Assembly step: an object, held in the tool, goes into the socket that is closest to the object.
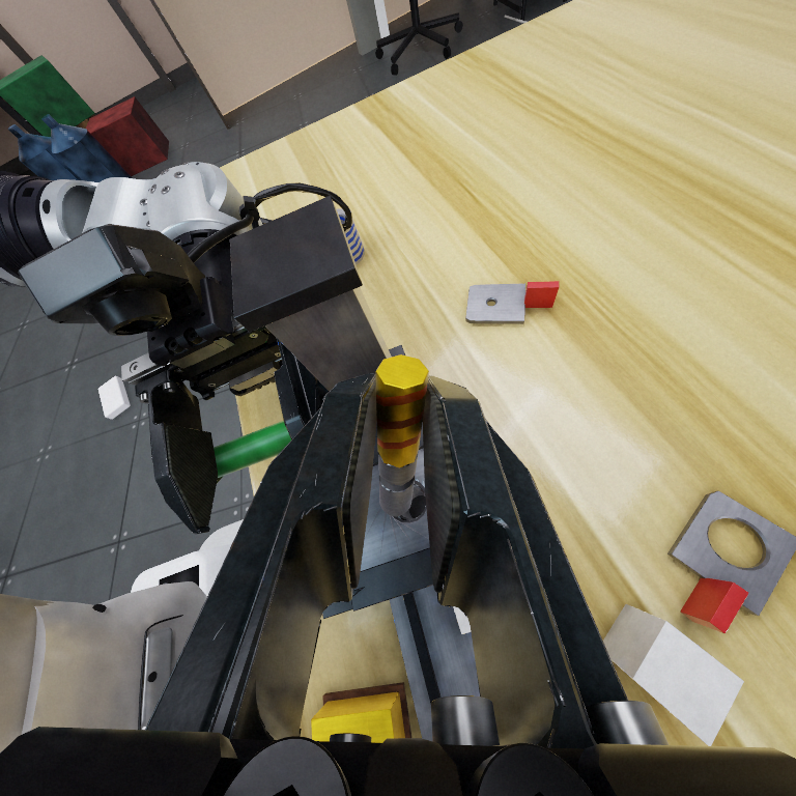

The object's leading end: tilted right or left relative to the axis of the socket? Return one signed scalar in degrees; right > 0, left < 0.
-14

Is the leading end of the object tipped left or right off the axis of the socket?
left

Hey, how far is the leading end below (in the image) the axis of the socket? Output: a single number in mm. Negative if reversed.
2.0

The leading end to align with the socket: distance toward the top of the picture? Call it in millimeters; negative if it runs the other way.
2.0

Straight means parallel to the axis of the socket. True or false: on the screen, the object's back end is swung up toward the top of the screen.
True

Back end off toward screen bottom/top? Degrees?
Toward screen top, 20°

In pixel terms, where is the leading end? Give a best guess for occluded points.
(395, 503)

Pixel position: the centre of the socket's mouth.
(407, 500)

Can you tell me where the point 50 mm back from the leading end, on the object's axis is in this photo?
(400, 416)

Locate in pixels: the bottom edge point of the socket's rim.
(407, 522)

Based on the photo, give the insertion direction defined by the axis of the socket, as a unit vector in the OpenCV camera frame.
[0.22, 0.41, 0.89]

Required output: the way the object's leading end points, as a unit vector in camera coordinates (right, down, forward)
[-0.03, 0.71, 0.71]

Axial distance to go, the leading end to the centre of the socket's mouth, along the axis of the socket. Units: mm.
Hard to tell from nearly end-on: probably 0 to 12 mm. A side view would settle it.

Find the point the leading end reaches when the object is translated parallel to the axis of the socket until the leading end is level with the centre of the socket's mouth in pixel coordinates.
(400, 505)

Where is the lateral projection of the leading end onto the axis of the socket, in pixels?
(403, 498)
